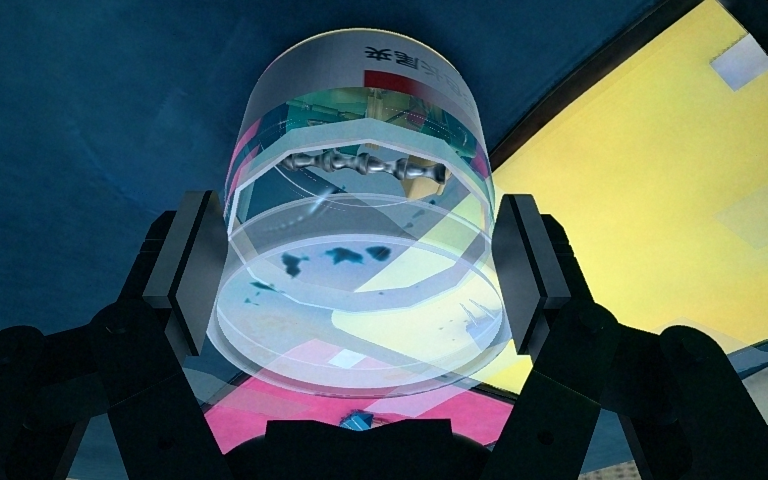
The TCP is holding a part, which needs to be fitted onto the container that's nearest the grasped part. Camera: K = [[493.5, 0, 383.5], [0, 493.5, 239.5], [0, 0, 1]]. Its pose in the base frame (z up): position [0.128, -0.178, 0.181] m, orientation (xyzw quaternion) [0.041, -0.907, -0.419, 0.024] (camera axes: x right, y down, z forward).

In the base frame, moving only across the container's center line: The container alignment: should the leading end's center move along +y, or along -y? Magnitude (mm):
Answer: 6.8 mm -y
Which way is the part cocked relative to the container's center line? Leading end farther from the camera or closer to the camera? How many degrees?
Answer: 1 degree farther
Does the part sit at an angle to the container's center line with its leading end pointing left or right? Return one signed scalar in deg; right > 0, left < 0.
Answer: 0
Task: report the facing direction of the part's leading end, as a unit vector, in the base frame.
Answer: [0.00, 0.02, -1.00]
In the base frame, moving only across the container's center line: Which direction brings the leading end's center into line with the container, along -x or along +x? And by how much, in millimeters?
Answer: 0.9 mm +x
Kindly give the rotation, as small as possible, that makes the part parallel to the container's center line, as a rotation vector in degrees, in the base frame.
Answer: [-1, 0, 0]
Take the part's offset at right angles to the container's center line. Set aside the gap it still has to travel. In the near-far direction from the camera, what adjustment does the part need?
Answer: Move it nearer the camera.
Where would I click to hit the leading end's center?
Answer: (361, 301)
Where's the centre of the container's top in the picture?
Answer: (361, 243)
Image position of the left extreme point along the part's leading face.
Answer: (211, 298)
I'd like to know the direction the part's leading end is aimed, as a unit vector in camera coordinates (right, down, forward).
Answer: [-0.01, -0.75, 0.66]
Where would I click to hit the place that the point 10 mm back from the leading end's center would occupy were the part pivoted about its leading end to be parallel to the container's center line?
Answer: (361, 326)
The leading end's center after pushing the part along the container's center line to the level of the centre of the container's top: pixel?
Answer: (362, 255)
